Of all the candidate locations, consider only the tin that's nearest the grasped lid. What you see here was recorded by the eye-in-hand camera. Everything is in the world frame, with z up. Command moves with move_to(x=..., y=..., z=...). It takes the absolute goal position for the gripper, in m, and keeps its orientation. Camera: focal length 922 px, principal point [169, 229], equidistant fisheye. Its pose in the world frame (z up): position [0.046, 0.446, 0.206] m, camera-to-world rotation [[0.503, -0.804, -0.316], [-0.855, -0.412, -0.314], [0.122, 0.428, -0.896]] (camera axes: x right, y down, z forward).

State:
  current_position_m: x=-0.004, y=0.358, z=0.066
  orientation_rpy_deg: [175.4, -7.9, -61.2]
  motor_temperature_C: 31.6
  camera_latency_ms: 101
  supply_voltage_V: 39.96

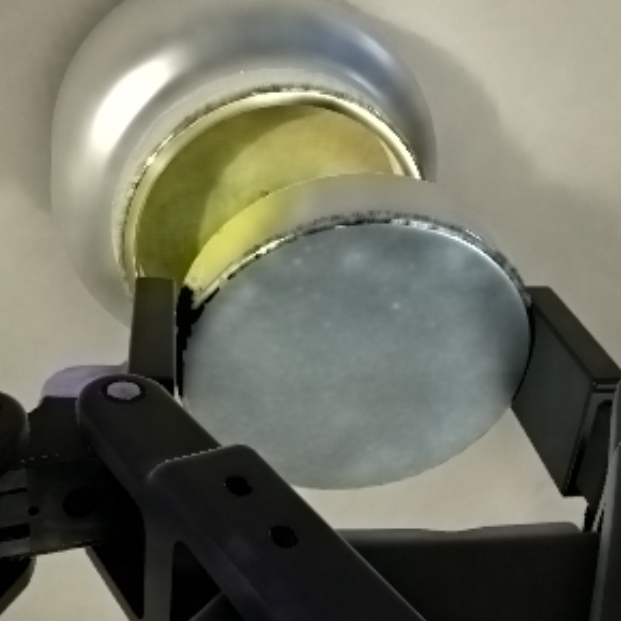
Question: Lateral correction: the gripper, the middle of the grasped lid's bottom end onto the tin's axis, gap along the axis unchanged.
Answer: move_to(x=0.001, y=0.375, z=0.066)
